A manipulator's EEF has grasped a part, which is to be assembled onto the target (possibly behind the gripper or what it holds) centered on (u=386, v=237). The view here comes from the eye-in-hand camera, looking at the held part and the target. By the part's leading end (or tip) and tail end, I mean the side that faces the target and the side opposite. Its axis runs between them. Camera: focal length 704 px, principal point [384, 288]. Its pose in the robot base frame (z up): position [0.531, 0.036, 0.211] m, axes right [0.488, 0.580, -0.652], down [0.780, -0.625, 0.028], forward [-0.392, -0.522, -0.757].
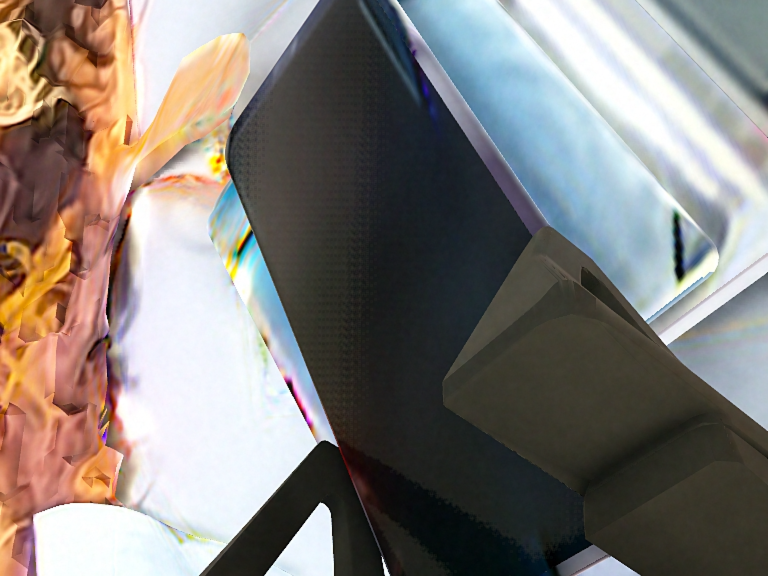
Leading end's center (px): [401, 264]
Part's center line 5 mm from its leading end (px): [389, 262]
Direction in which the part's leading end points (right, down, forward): [0.69, 0.10, 0.71]
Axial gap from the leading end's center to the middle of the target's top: 23.9 mm
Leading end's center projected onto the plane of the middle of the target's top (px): [452, 264]

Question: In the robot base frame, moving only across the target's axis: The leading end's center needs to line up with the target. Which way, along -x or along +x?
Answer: -x

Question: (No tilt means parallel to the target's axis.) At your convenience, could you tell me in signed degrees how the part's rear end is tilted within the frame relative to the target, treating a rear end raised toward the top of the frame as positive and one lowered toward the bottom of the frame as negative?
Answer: +7°

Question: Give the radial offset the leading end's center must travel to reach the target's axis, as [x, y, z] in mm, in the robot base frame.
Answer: [-23.3, -14.4, 0.0]

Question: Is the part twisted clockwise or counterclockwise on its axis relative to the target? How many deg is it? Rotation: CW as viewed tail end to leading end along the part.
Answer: Clockwise, 1 degree

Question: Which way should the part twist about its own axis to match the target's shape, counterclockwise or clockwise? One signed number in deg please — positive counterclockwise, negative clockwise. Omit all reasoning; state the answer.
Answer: +1

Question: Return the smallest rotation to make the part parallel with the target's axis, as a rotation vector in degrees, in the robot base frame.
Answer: [2, 8, 0]

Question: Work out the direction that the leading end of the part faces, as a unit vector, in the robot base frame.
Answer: [0.14, -0.04, -0.99]

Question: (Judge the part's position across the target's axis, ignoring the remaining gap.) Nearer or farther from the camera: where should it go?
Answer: farther

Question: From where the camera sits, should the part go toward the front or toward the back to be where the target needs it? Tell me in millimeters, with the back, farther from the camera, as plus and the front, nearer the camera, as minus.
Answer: +26.2 mm

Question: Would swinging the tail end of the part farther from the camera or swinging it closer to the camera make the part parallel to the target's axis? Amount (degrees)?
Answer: Closer, 4 degrees

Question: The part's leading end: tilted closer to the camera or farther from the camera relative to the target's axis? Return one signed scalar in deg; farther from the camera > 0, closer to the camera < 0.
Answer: -4
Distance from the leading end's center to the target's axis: 27.4 mm
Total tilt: 8 degrees
